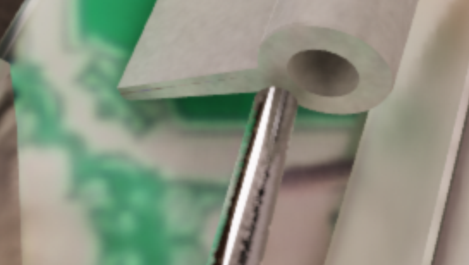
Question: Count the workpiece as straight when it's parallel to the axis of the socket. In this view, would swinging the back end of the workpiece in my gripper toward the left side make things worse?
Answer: No

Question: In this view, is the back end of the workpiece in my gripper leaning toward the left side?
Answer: No

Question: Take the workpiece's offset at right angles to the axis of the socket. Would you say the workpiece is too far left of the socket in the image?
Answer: Yes

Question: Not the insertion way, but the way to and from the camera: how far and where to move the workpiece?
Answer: 8 mm closer to the camera

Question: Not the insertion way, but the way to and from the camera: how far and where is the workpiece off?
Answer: 8 mm too far from the camera

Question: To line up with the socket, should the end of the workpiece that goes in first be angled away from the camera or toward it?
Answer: toward

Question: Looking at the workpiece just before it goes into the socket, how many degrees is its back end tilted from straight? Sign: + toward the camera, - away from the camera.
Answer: +14°

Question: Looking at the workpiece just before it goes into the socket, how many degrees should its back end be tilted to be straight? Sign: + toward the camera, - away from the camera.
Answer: -14°
